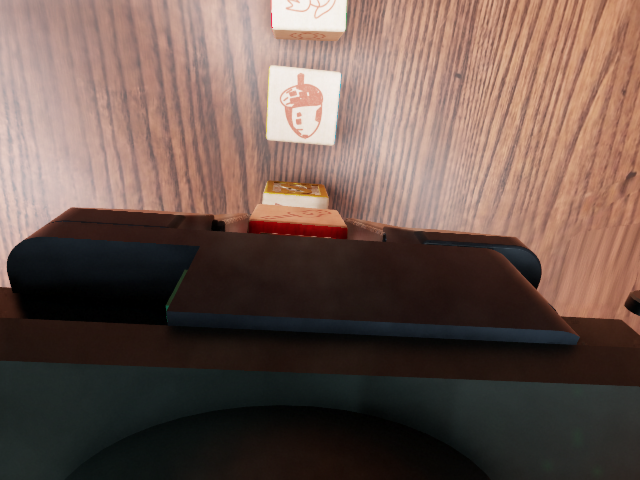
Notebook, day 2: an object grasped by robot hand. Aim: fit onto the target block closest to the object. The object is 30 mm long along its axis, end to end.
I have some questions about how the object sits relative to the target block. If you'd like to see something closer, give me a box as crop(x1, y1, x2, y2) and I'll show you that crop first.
crop(250, 130, 410, 290)
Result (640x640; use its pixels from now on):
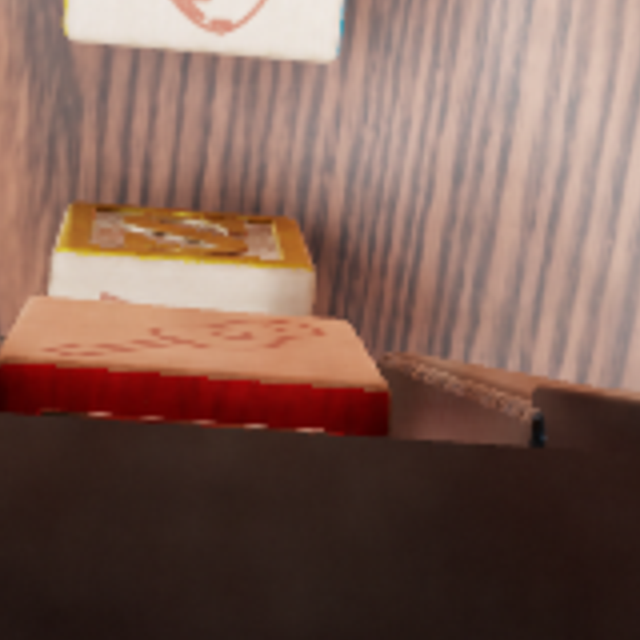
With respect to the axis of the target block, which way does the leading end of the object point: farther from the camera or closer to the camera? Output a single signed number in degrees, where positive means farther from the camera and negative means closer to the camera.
5.0
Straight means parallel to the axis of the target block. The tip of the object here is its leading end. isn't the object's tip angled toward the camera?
no
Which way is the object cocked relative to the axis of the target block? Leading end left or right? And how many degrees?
0.1° left
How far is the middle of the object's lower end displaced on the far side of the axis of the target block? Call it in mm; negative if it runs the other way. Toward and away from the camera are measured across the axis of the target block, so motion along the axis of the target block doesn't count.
-3.7
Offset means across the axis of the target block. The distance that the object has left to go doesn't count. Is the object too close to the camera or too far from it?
Too close
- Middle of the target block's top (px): [176, 387]
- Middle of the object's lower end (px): [178, 463]
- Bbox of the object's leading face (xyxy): [8, 291, 354, 625]
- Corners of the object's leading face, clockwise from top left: [26, 291], [354, 318], [322, 625], [8, 604]
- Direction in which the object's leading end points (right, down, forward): [-0.06, -0.24, 0.97]
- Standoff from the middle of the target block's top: 35.9 mm
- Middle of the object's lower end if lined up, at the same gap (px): [177, 500]
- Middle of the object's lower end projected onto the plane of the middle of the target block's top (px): [178, 355]
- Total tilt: 5.0°
